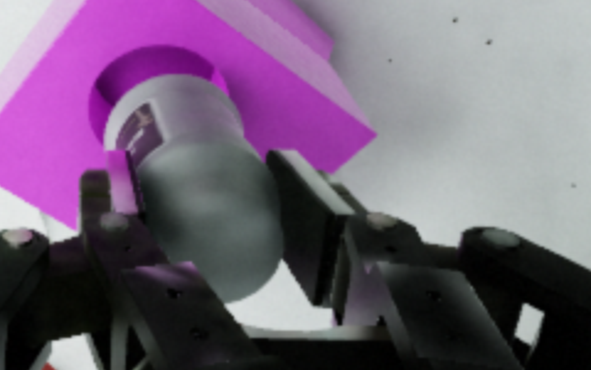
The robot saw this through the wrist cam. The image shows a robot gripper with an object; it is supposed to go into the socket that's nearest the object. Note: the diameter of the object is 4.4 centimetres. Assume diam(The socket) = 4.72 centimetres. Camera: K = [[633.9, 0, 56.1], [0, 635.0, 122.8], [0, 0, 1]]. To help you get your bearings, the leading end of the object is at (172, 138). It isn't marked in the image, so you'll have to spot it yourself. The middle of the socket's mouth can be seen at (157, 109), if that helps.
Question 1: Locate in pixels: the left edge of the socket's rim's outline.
(88, 119)

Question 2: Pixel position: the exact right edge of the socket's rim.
(229, 99)

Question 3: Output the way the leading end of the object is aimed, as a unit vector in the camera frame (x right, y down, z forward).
[0.02, -0.34, 0.94]

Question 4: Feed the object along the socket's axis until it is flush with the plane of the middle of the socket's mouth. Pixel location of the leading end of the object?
(169, 119)

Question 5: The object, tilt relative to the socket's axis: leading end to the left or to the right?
left

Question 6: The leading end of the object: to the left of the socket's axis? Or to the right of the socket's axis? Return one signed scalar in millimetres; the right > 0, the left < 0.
3.4

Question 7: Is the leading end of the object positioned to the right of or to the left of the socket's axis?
right

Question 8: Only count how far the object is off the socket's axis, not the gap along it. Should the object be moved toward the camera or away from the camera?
toward the camera

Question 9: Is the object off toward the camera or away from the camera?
away from the camera

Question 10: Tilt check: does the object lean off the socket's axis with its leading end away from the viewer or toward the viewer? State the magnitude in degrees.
away, 10 degrees
